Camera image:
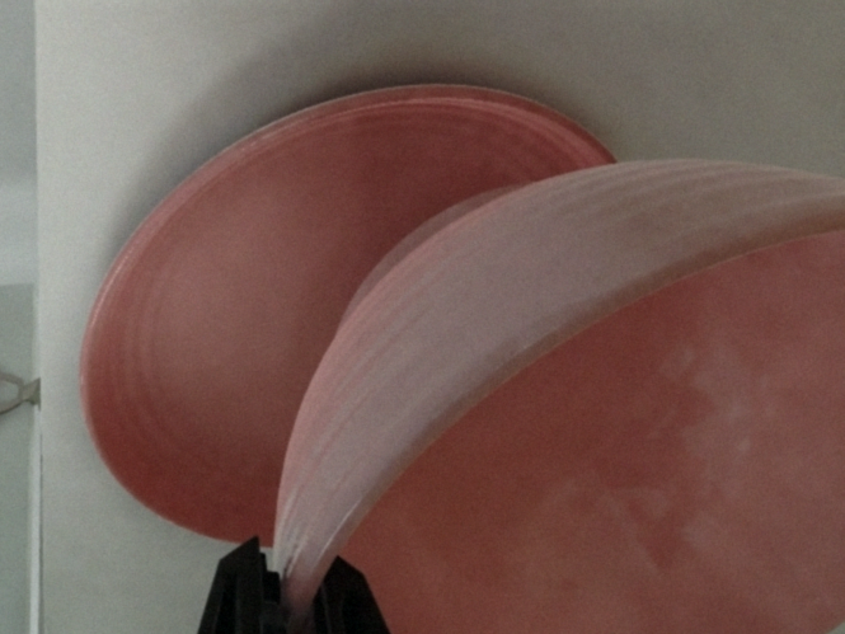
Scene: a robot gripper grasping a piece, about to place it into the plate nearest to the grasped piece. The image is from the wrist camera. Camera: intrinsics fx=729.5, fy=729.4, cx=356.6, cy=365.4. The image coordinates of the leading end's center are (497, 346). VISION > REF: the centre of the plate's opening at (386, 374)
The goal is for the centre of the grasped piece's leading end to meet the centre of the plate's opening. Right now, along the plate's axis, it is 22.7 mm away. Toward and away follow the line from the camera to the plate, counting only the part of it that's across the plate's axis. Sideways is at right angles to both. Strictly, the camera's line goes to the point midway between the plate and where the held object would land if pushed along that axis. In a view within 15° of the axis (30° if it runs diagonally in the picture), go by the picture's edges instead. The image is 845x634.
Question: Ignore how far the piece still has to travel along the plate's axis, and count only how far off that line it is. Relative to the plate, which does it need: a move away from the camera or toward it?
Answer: away
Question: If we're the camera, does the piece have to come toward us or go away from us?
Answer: away from us
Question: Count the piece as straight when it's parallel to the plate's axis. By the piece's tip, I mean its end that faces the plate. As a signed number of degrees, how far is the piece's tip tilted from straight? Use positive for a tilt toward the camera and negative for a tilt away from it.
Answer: -5°
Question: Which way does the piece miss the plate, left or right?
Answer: right
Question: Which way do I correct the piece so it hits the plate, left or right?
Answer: left
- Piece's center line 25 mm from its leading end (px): (543, 408)
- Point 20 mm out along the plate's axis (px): (409, 422)
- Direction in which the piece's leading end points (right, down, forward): [-0.29, -0.60, 0.75]
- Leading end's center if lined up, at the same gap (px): (413, 429)
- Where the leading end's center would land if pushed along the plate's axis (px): (463, 295)
